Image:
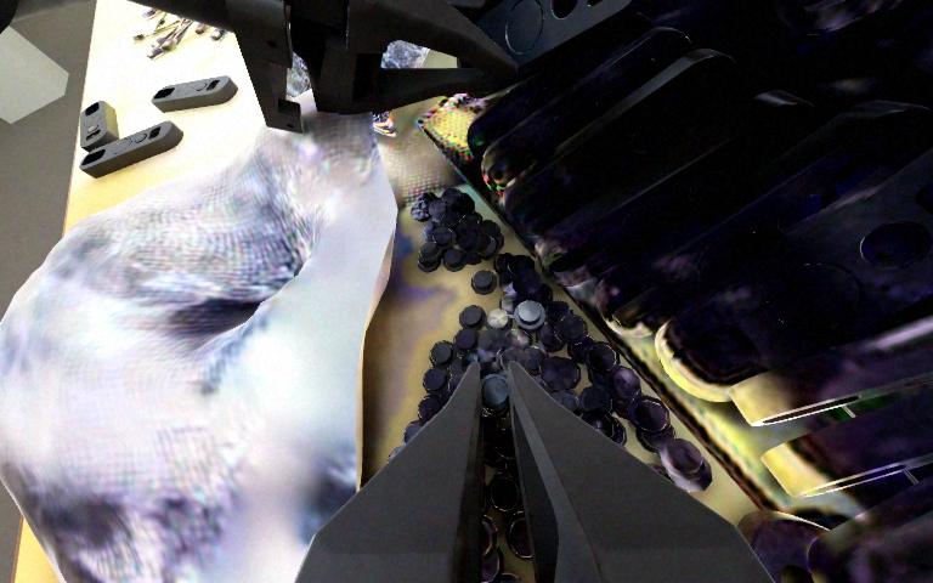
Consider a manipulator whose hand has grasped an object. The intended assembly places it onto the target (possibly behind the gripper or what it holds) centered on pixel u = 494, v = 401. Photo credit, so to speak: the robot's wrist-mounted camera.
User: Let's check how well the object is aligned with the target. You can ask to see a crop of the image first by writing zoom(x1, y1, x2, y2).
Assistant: zoom(450, 340, 580, 470)
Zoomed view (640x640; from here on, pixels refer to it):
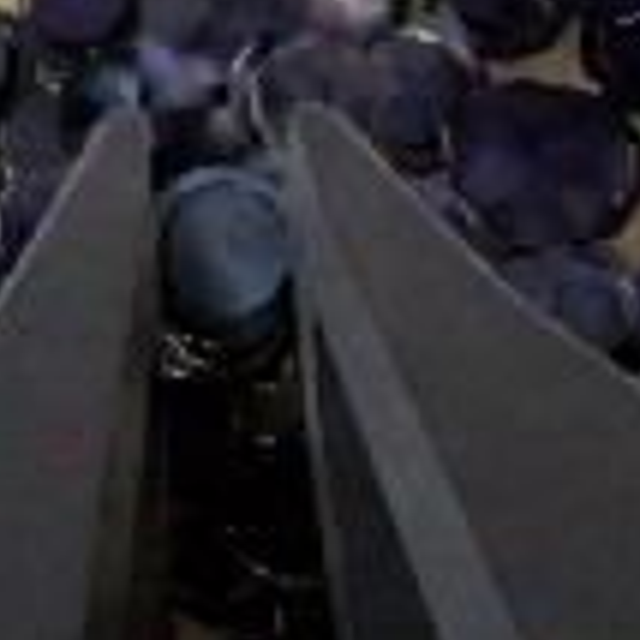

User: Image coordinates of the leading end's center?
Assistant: [223, 255]

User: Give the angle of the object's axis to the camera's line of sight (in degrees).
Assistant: 5°

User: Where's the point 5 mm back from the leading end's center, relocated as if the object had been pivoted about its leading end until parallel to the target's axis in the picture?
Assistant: [214, 245]

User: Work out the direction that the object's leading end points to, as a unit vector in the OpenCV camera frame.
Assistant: [0.05, 0.38, 0.92]

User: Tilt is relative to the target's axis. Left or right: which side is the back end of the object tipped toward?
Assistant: Right

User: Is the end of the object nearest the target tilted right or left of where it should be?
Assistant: left

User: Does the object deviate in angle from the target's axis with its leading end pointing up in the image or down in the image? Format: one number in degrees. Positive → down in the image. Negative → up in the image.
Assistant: -4

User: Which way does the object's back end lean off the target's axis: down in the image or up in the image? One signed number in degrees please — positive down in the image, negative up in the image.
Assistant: 4

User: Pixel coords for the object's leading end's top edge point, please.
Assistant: [219, 167]

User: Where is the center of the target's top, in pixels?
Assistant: [221, 302]

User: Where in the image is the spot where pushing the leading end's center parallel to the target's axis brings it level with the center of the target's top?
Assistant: [232, 267]

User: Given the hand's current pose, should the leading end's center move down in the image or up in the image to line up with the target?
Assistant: Down

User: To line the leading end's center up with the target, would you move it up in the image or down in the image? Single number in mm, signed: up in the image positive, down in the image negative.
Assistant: -2.7

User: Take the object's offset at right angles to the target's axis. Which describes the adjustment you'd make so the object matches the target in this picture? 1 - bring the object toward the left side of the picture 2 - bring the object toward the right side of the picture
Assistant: 1

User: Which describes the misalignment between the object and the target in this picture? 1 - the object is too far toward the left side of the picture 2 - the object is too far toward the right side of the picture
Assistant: 2

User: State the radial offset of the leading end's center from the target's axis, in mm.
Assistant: 2.9 mm
